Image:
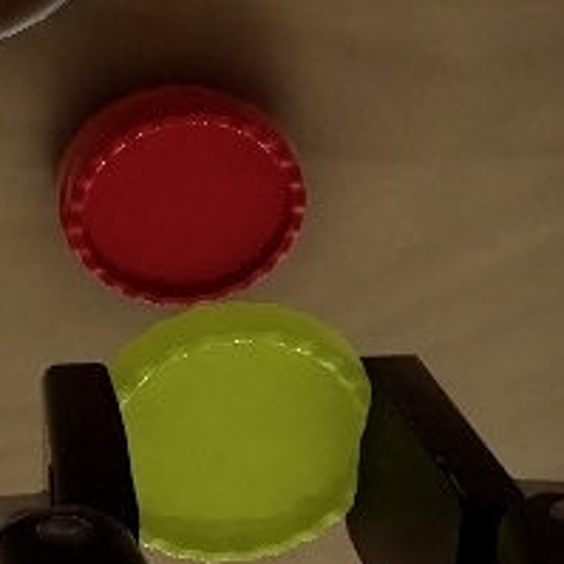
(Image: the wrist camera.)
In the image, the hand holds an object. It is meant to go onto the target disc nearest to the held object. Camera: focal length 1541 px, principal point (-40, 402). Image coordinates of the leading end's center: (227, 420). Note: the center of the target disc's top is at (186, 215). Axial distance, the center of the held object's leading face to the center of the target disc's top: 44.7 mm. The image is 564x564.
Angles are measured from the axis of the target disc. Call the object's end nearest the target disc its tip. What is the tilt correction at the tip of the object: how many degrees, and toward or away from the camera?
6° toward the camera

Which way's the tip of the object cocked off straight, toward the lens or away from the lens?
Away

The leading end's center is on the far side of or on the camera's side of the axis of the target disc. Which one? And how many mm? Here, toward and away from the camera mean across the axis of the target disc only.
4 mm to the camera's side
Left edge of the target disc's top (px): (69, 237)
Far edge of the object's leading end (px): (246, 527)
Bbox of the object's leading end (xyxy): [85, 299, 371, 530]
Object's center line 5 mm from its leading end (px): (234, 447)
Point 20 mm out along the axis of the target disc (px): (202, 308)
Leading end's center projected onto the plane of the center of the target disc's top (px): (187, 192)
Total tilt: 7 degrees
